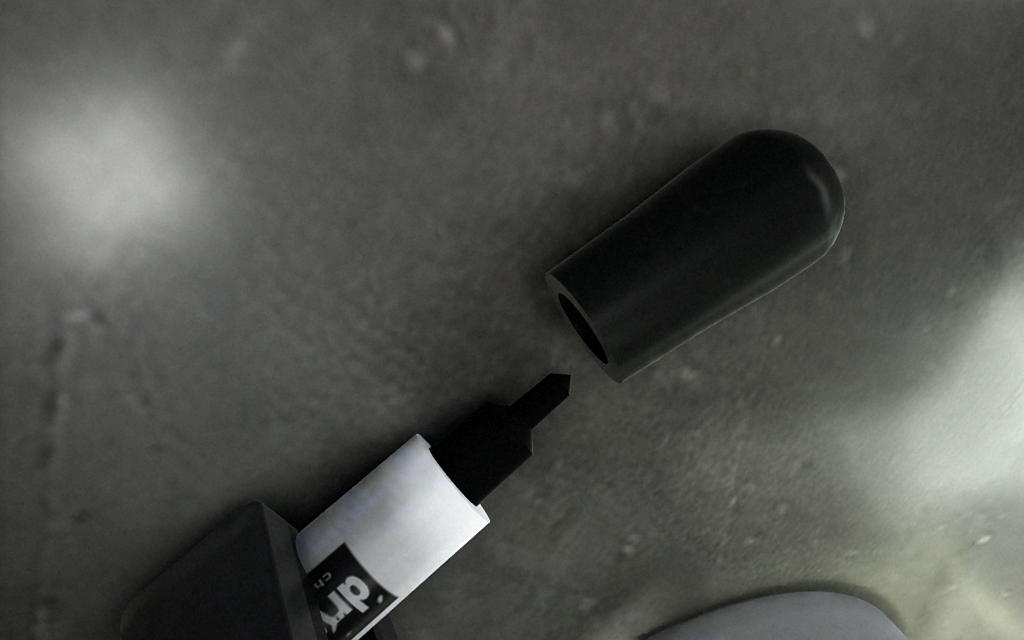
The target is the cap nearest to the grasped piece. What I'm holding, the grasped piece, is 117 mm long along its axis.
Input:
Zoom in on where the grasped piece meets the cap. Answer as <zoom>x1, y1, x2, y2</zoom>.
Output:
<zoom>320, 190, 690, 560</zoom>
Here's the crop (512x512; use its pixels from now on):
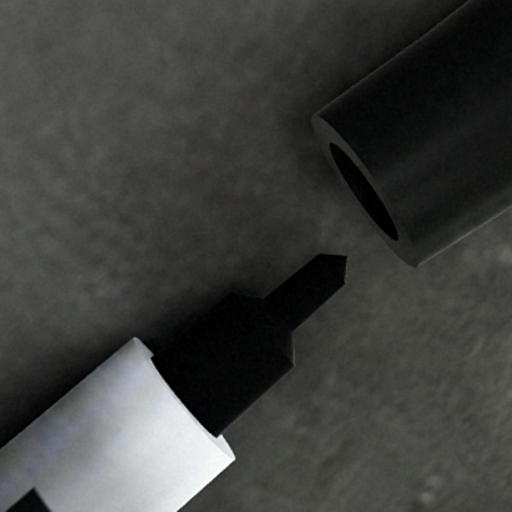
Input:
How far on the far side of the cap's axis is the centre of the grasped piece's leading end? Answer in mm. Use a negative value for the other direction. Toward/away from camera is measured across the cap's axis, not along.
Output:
9.7
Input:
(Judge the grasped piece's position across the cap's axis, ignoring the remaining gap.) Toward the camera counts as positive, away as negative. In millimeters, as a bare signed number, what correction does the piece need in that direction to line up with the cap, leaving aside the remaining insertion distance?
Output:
9.7
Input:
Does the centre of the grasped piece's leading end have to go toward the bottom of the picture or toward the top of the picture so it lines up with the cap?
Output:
up
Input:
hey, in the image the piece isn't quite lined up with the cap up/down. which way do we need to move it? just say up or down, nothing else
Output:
up
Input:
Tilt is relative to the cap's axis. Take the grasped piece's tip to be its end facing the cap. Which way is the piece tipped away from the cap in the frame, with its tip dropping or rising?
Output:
rising
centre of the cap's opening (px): (363,191)
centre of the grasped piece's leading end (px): (347,255)
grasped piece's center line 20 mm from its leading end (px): (192,390)
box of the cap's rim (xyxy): [329, 142, 398, 240]
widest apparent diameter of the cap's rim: 118 px
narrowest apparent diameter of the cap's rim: 19 px
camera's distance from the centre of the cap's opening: 8.4 cm
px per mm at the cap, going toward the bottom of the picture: 11.2
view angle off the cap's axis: 81 degrees
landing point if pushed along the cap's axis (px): (375,236)
